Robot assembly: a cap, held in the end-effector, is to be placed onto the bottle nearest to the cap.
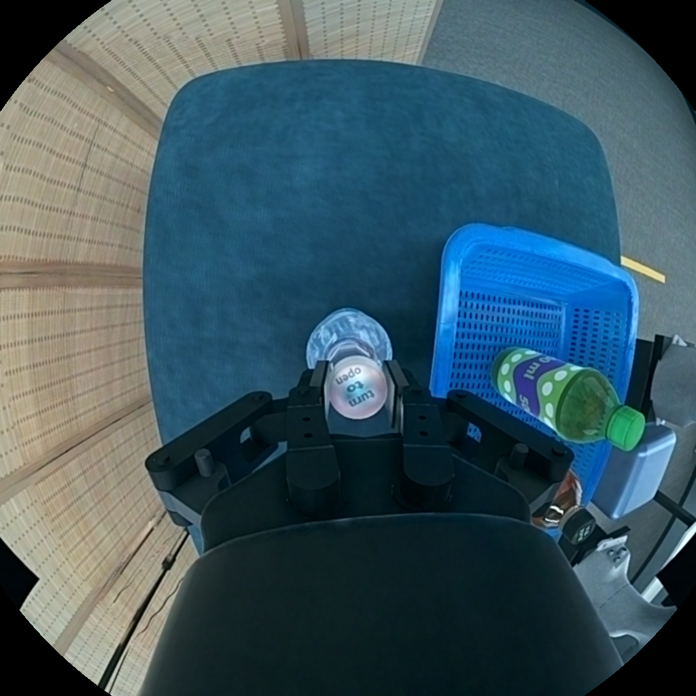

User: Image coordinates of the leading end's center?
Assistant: (356,383)
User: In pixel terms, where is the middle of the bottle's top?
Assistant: (350,369)
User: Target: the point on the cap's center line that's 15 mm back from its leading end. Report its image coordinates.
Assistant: (357,391)
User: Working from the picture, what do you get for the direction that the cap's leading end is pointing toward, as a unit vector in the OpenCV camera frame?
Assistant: [-0.01, -0.13, 0.99]
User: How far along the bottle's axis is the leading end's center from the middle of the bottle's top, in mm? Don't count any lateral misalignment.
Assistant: Hard to tell when looking along the axis: probably 0 to 13 mm. A side view would help.
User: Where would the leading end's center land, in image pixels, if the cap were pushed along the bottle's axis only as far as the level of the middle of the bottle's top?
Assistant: (356,381)
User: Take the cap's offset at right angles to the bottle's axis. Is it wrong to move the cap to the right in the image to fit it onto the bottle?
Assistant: Yes
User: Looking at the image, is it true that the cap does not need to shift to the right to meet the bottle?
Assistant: Yes
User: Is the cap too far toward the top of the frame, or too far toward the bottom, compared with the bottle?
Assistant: Too far toward the bottom
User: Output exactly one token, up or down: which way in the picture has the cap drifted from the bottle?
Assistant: down
